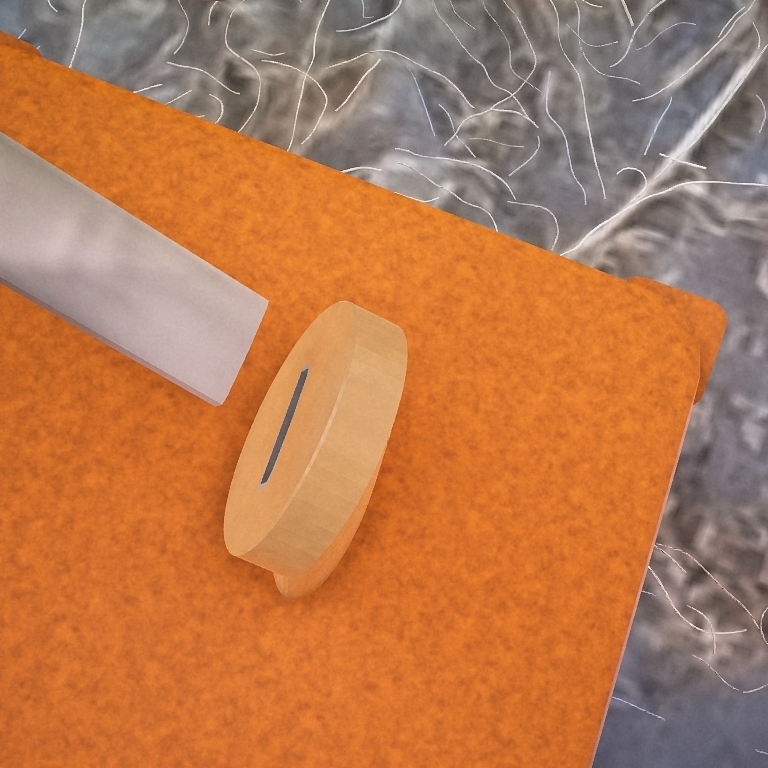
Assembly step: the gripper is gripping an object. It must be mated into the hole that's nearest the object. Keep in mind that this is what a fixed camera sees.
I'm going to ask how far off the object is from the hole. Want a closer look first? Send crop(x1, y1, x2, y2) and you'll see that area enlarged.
crop(0, 150, 430, 580)
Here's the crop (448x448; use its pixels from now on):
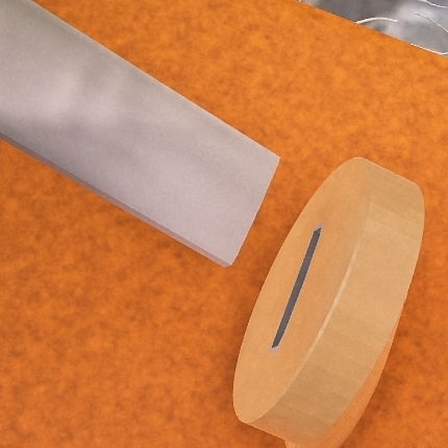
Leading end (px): x=254, y=211
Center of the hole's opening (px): x=297, y=286
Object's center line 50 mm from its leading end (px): x=61, y=92
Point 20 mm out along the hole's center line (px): x=217, y=250
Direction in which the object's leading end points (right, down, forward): [0.77, 0.49, 0.41]
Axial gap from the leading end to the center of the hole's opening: 15.5 mm
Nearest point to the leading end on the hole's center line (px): x=236, y=258
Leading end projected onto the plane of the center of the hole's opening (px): x=315, y=239
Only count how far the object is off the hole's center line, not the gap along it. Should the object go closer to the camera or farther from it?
Closer
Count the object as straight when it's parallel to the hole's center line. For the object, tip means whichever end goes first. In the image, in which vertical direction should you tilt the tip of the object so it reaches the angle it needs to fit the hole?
Up
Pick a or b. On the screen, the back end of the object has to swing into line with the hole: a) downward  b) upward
a
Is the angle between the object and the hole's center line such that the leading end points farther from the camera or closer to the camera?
Farther
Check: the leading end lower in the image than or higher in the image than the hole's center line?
Higher
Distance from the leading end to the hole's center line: 11.8 mm
